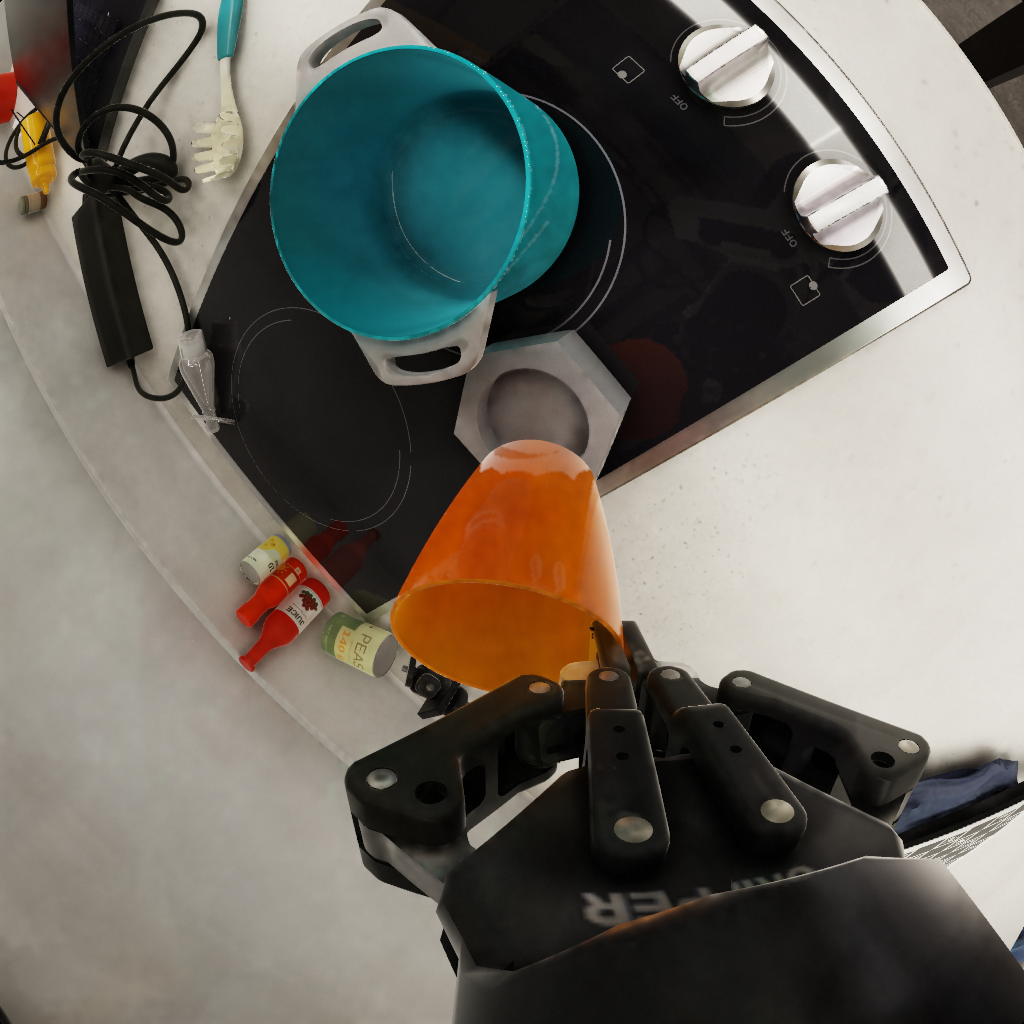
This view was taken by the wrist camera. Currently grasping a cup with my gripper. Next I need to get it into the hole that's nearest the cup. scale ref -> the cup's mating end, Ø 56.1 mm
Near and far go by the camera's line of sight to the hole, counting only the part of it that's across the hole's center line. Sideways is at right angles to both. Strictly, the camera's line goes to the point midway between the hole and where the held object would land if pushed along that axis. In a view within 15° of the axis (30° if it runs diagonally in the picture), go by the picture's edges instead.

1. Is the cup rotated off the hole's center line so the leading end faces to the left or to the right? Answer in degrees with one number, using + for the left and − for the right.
17
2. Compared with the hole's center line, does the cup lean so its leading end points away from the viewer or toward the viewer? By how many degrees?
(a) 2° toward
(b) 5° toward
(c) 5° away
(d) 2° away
b
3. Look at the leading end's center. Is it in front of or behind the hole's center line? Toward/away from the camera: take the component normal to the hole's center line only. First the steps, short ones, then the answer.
Leading end at [536, 485], hole at [531, 425]
Gap along the axis ≈ 32.6 mm
Pushed straight in, it lands at [559, 452]
Its miss has a component of 3.6 px away from the viewer
Scale that way ≈ 1.8 px/mm
Offset = 3.6 / 1.8 = 2.0 mm
=> Behind
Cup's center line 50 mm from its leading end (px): [517, 579]
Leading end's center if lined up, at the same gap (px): [504, 454]
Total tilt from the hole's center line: 17°
